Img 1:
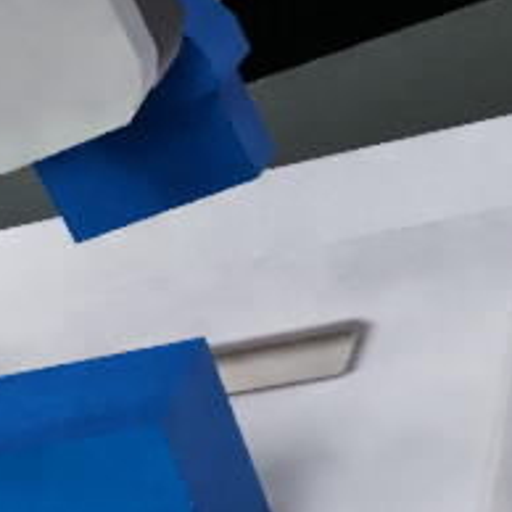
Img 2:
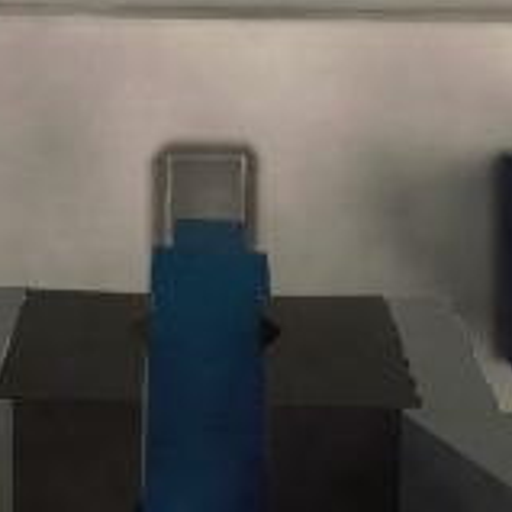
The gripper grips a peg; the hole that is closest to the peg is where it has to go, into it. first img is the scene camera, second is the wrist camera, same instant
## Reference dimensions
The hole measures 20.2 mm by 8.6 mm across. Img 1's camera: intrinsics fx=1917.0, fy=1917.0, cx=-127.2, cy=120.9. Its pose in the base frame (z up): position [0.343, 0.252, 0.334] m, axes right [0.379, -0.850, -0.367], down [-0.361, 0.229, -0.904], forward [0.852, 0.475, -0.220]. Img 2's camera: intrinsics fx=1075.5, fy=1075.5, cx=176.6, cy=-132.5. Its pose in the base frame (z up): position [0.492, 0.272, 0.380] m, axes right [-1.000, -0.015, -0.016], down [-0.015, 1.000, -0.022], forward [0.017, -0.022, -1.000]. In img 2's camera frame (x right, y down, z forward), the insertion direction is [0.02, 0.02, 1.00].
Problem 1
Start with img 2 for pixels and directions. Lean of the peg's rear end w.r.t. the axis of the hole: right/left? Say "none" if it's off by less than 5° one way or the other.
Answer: none
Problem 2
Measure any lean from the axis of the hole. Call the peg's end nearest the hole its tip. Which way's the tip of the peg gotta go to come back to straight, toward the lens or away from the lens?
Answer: Away
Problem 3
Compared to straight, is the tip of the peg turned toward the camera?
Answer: Yes
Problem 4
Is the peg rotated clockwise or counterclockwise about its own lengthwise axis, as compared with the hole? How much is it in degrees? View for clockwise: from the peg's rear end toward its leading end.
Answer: 0°
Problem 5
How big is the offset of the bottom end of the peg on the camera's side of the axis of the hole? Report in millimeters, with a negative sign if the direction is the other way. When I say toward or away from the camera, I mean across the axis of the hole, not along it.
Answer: 0.0
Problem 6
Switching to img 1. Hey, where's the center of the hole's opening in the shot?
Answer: (239, 368)
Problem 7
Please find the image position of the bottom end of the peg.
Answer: (175, 198)
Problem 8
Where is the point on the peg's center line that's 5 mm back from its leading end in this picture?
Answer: (149, 147)
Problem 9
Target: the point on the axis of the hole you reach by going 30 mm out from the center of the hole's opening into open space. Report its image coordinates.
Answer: (123, 55)
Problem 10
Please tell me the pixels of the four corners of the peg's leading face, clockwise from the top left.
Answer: (96, 217), (276, 149), (261, 177), (75, 245)
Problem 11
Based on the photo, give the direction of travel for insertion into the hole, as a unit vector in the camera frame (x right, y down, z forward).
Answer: [0.37, 0.90, 0.22]
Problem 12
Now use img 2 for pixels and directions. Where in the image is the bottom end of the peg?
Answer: (209, 313)
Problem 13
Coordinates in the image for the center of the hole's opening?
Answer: (205, 251)
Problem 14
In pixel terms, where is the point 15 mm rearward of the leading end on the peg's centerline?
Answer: (208, 414)
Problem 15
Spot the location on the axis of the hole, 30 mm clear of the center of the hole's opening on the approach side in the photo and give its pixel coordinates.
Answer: (209, 380)
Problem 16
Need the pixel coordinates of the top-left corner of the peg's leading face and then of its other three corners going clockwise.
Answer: (174, 217), (245, 219), (243, 407), (173, 405)
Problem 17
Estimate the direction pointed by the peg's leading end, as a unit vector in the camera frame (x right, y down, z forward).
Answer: [0.03, -0.10, 0.99]
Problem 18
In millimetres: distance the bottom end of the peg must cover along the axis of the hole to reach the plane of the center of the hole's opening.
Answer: 16.7 mm
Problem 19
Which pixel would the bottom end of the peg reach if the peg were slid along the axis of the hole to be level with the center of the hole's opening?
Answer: (207, 251)
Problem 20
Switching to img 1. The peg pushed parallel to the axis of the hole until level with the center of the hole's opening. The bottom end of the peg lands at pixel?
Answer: (238, 368)
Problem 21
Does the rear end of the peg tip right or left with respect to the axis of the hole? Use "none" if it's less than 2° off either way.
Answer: Left
